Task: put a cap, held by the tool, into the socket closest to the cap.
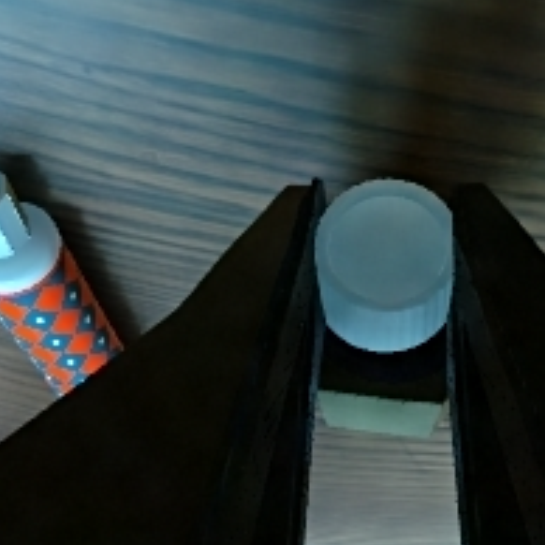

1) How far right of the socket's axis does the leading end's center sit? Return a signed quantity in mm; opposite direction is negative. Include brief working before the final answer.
Leading end at (385, 285), socket at (392, 301)
Gap along the axis ≈ 6.0 mm
Pushed straight in, it lands at (385, 300)
Its miss has a component of 7.3 px left
Scale that way ≈ 7.57 px/mm
Offset = 7.3 / 7.57 = 1.0 mm
Final answer: -1.0
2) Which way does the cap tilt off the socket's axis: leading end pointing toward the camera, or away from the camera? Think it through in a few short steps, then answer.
If it were straight, the cap would be seen about 20° from end-on
It's seen about 16° from end-on
Its tail end leans 20 - 16 = 4° toward the camera, so its leading end points away from the camera
Final answer: Away
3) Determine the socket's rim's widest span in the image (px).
140 px
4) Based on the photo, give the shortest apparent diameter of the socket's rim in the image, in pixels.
126 px
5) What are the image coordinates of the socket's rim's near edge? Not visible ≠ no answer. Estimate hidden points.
(389, 367)
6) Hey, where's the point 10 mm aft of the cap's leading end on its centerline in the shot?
(386, 262)
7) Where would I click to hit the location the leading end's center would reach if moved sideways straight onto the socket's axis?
(393, 287)
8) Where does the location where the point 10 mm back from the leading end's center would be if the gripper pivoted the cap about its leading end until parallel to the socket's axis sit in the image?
(386, 256)
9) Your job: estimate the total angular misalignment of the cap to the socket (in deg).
5°
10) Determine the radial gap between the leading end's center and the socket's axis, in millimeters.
1.0 mm
